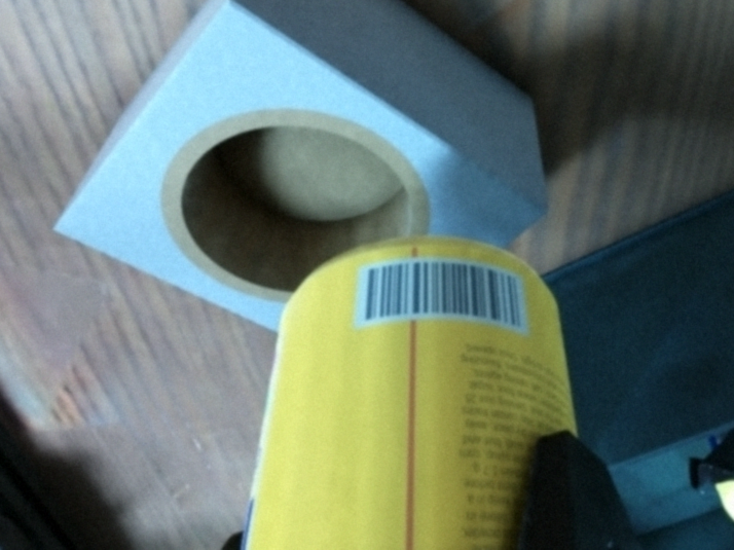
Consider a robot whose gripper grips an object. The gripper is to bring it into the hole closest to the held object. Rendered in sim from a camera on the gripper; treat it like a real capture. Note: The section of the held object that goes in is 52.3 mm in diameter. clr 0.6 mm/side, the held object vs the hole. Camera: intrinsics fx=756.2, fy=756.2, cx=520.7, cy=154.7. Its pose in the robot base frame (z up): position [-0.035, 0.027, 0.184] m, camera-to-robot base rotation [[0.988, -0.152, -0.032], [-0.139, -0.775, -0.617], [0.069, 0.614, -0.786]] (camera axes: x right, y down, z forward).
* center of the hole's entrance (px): (298, 216)
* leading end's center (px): (422, 306)
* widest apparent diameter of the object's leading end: 251 px
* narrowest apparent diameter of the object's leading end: 139 px
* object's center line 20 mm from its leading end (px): (421, 406)
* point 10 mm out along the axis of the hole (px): (291, 247)
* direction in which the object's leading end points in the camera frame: [-0.08, -0.72, 0.69]
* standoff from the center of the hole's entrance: 37.8 mm
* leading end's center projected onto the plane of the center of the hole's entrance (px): (427, 179)

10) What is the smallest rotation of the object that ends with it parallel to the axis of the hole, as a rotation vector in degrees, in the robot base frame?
[-8, 0, 0]

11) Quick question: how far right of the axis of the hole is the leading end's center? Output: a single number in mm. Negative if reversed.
+27.9

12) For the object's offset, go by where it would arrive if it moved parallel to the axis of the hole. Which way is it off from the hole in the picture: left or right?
Right

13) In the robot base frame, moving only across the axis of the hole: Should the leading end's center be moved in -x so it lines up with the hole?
yes

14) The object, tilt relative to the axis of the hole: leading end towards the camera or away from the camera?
towards

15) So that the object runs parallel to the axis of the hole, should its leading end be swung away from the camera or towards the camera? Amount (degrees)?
7.7° away

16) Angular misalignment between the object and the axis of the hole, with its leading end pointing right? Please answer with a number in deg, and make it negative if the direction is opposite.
-2.7

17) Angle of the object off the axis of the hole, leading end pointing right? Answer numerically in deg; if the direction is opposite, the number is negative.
-2.7

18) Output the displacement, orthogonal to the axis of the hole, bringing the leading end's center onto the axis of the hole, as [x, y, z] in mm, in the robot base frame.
[-32.0, -5.1, 0.0]

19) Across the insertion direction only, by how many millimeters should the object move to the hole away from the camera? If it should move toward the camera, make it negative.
+16.4 mm

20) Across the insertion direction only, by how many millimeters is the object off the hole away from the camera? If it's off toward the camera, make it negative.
-16.4 mm
